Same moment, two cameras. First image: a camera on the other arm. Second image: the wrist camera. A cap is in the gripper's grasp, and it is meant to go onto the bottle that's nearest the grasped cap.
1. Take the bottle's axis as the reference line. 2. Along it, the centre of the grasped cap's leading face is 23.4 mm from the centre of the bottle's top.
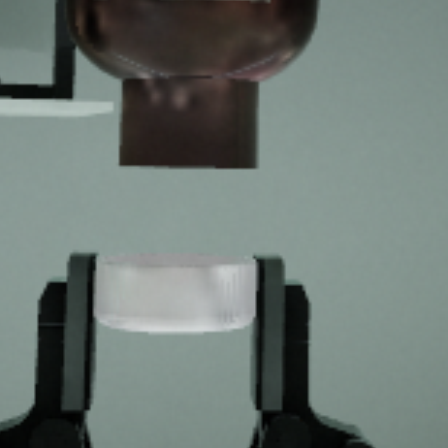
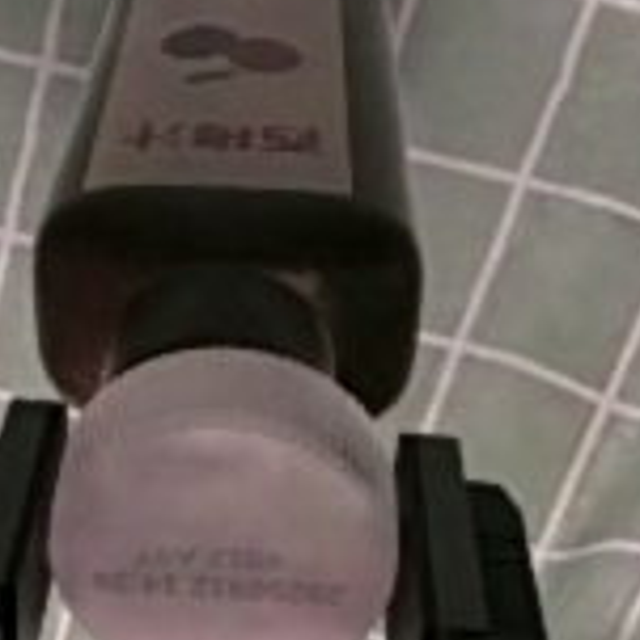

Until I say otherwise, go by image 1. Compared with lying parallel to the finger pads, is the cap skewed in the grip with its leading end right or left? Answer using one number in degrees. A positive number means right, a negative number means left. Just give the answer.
0
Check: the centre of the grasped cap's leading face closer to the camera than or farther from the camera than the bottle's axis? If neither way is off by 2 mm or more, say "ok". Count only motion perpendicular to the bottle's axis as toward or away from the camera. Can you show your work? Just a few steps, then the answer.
Image 1: leading end at (177, 258), bottle at (188, 167)
Image 2: leading end at (226, 487), bottle at (213, 442)
Let g be the gap along the axis, d the offset away from image 1's camera, and s the offset to the right in image 1
s ≈ -2.3 mm
In image 1 it looks 23.3 mm out along the axis: 1.0 g - 0.01 d = 23.3
In image 2 it looks 5.4 mm out along the axis: 0.58 g - 0.82 d + 0.02 s = 5.4
Solving: g = 23.4 mm, d = 9.9 mm
So: Farther
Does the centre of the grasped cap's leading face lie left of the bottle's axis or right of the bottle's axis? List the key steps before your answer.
Leading end at (177, 258), bottle at (188, 167)
Gap along the axis ≈ 23.4 mm
Pushed straight on, it lands at (179, 167)
Its miss has a component of 9.2 px left
Scale that way ≈ 3.98 px/mm
Offset = 9.2 / 3.98 = 2.3 mm
So: Left
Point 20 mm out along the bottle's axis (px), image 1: (186, 248)
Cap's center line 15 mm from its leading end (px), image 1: (175, 318)
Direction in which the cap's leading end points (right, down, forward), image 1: [0.02, -1.00, 0.06]
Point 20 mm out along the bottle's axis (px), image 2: (205, 531)
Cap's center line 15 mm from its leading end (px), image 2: (220, 564)
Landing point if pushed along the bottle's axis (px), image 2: (234, 385)
